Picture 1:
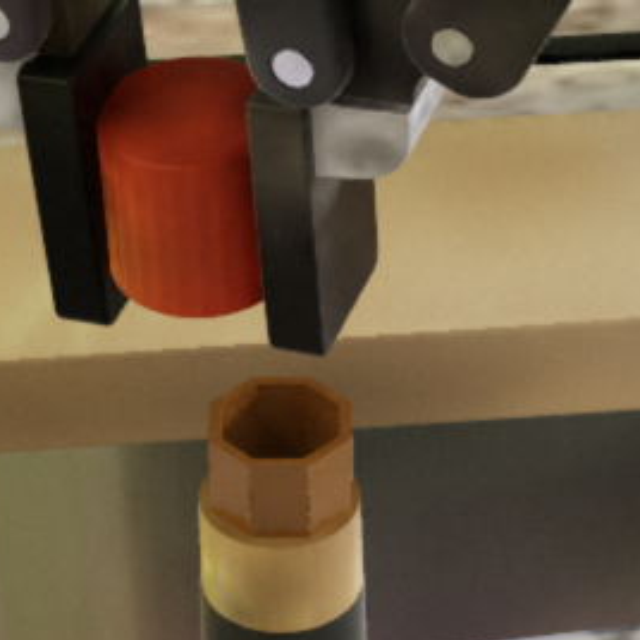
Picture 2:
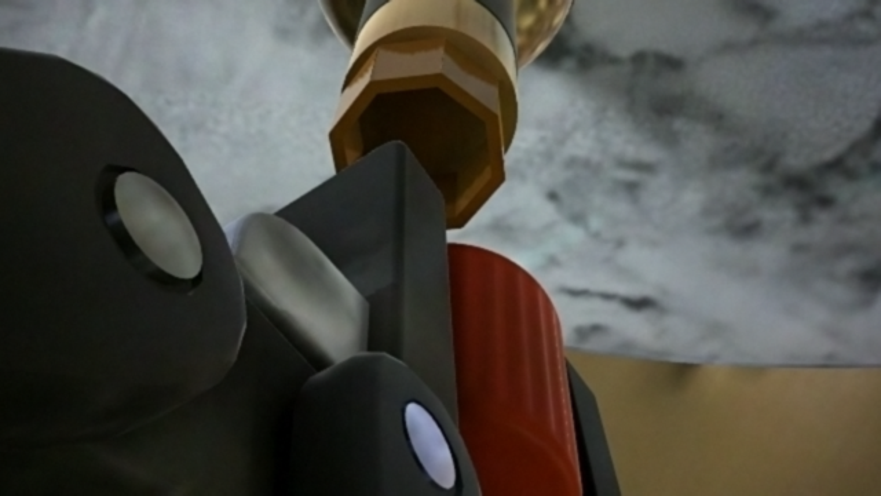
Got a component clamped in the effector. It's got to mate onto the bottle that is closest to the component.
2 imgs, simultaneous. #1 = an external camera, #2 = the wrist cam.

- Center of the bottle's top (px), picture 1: x=278, y=420
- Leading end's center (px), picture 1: x=203, y=257
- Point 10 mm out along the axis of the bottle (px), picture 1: x=276, y=356
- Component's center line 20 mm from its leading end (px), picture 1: x=187, y=124
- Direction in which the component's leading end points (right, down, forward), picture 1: [0.06, 0.73, 0.69]
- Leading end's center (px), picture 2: x=439, y=354
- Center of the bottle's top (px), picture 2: x=417, y=158
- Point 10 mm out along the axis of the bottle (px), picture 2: x=412, y=201
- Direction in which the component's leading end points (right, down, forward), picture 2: [-0.05, -0.46, 0.89]
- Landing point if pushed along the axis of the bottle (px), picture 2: x=445, y=248
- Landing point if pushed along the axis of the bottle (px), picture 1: x=209, y=387
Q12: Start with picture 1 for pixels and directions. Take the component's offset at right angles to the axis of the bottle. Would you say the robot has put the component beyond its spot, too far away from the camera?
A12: Yes
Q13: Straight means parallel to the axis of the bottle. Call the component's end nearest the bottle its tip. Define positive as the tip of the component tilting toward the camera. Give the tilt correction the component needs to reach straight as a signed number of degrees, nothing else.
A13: 4
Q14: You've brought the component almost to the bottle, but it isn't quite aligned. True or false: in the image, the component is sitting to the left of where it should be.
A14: True
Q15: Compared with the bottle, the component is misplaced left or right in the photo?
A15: Left
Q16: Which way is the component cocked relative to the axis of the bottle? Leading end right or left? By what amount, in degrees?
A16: Right, 3 degrees
